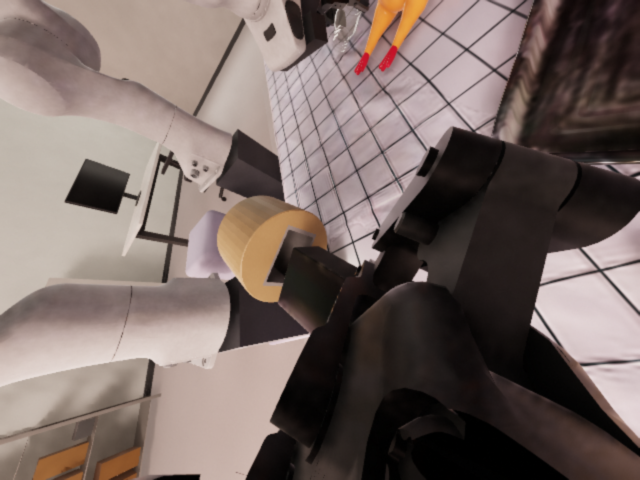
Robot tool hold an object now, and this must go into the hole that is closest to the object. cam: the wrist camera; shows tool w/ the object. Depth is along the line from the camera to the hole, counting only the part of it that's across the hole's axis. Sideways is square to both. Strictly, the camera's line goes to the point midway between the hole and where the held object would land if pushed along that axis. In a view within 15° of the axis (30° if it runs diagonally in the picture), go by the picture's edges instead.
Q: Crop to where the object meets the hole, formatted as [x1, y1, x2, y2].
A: [210, 180, 360, 330]
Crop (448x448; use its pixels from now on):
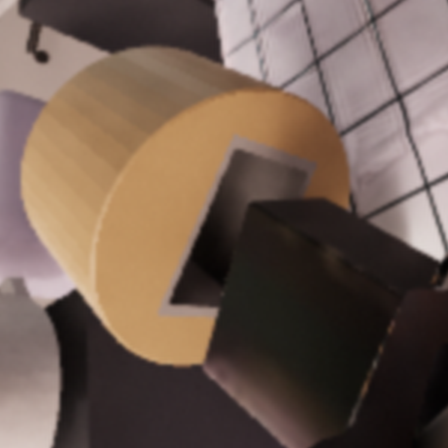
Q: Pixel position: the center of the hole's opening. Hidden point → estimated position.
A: [242, 234]
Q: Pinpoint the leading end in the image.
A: [264, 278]
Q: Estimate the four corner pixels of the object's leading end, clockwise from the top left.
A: [246, 197], [324, 196], [278, 344], [199, 368]
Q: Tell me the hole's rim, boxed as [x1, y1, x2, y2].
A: [167, 146, 309, 310]
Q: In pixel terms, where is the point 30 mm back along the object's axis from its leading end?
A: [345, 336]
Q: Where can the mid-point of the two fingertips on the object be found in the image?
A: [438, 399]
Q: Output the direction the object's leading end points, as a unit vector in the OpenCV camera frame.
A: [-0.72, -0.36, 0.59]
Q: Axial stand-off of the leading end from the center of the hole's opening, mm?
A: 21.2 mm
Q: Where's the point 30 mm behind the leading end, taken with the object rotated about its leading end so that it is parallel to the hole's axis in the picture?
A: [337, 337]
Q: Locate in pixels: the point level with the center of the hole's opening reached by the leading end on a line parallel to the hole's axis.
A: [223, 245]
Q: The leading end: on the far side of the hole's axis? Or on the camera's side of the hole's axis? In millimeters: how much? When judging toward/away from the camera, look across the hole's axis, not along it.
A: Camera's side, 3.2 mm
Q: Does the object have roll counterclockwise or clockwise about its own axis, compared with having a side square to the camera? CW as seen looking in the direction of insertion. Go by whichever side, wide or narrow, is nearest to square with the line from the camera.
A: Counterclockwise
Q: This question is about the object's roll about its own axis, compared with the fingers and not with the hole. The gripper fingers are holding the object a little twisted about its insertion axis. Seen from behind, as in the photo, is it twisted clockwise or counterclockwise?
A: Counterclockwise
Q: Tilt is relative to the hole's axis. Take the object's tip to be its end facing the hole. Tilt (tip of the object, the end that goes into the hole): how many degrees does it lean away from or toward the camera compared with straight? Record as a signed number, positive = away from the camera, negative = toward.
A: -5.5°
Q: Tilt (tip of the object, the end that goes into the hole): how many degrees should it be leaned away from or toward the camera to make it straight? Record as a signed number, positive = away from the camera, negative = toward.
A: 5.5°
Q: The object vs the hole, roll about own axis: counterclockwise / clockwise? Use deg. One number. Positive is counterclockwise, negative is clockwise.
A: +10.7
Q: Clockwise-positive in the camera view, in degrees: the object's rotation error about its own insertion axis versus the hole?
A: -10.7°
